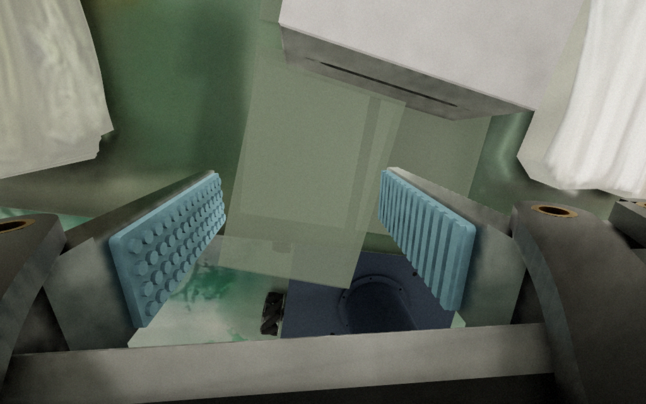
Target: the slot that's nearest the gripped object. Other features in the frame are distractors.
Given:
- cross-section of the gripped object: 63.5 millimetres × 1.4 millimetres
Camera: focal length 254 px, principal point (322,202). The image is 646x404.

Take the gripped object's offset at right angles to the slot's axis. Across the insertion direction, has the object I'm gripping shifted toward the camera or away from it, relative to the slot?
It has shifted toward the camera.
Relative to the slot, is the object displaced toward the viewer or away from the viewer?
Toward the viewer
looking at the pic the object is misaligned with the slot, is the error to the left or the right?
to the left
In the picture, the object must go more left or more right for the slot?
More right
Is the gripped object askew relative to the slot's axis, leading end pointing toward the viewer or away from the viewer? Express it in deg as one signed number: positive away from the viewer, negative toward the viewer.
+2
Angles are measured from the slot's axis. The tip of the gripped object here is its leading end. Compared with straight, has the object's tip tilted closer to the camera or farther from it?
Farther from the camera.
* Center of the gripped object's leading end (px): (336,79)
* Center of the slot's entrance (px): (392,85)
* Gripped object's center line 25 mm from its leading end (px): (321,139)
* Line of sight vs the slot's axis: 75 degrees
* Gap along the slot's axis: 4.7 mm
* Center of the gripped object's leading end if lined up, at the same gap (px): (388,96)
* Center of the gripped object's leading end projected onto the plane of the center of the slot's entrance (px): (339,68)
